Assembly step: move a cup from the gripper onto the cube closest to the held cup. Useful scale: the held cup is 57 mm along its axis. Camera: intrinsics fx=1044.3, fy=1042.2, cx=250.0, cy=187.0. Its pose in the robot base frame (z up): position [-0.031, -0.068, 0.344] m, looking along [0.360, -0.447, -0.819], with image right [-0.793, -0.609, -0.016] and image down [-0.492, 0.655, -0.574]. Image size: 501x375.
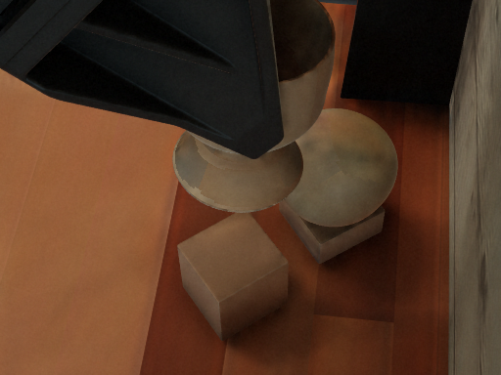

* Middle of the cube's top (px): [232, 253]
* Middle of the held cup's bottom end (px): [237, 164]
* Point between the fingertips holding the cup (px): [270, 81]
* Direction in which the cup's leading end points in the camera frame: [-0.07, 0.65, 0.76]
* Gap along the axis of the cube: 46.9 mm
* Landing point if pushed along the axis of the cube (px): [241, 242]
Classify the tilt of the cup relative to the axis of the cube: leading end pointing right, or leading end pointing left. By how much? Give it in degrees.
Left, 5°
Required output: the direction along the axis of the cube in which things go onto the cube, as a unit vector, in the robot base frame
[0.00, 0.00, -1.00]
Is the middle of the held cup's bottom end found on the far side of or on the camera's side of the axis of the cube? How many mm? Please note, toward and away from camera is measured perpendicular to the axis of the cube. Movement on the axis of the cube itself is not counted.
Far side, 4.0 mm
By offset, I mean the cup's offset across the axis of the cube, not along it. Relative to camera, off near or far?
Far
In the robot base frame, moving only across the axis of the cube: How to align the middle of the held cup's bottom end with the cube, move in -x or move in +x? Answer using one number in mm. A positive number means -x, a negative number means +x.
0.0
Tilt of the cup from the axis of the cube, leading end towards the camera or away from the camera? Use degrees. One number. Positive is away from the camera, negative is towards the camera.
-5
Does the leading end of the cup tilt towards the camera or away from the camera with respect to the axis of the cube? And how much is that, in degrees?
Towards, 5°
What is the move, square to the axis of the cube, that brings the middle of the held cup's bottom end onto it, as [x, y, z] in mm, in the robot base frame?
[0.0, 5.3, 0.0]
